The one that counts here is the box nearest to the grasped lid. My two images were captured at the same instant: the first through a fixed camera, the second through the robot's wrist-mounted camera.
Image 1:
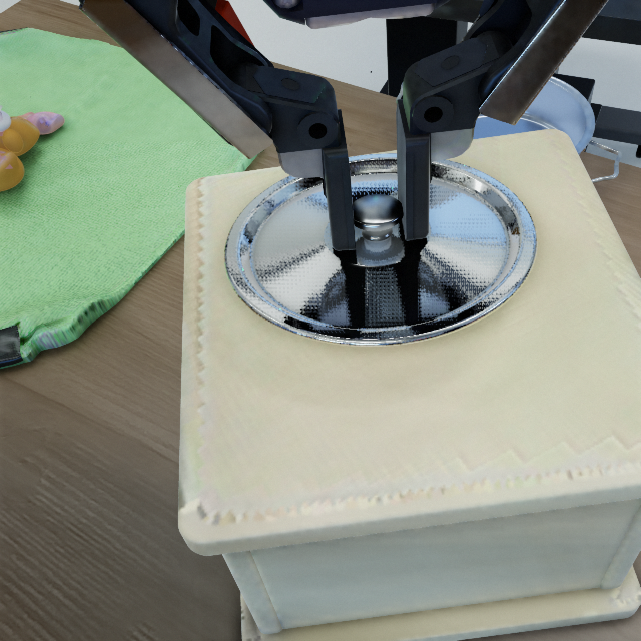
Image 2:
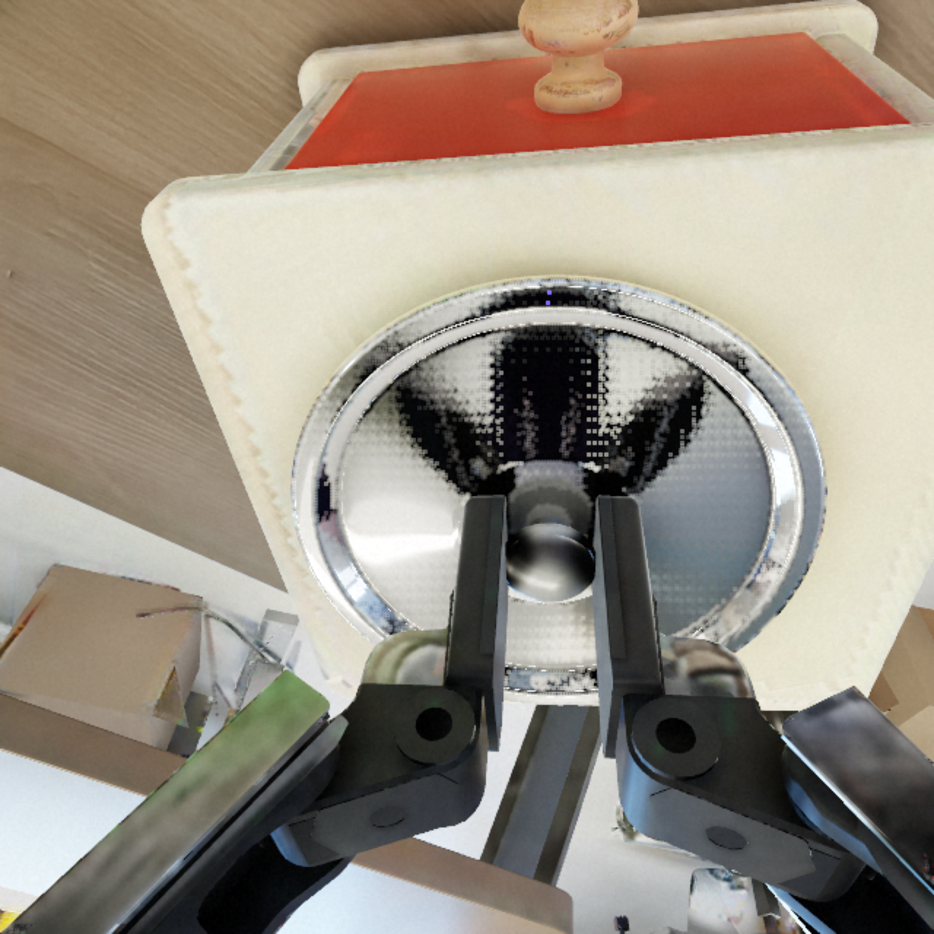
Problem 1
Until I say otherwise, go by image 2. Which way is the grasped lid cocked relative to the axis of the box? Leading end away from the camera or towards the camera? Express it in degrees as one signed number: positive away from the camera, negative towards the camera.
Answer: 8

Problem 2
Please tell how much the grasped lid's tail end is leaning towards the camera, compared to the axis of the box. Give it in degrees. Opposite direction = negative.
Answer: 8

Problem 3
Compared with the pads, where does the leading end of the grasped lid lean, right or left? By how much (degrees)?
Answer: 0°

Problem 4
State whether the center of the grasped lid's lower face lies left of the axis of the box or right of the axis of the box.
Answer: left

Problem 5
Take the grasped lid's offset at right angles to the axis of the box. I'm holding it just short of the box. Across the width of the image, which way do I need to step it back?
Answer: To the right.

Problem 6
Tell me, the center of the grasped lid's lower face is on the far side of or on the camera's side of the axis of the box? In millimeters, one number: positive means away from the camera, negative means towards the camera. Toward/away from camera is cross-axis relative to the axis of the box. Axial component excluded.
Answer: -12.8
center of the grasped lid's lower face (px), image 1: (377, 243)
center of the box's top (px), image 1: (407, 295)
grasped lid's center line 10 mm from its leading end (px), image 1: (376, 217)
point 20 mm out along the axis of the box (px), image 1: (406, 252)
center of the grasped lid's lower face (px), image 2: (548, 522)
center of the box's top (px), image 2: (584, 520)
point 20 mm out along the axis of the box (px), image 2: (587, 594)
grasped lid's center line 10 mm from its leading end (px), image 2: (548, 556)
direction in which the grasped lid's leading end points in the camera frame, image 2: [0.09, -0.55, 0.83]
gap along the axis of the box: 12.9 mm
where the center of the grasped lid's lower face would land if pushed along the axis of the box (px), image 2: (548, 477)
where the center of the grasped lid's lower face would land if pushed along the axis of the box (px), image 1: (379, 270)
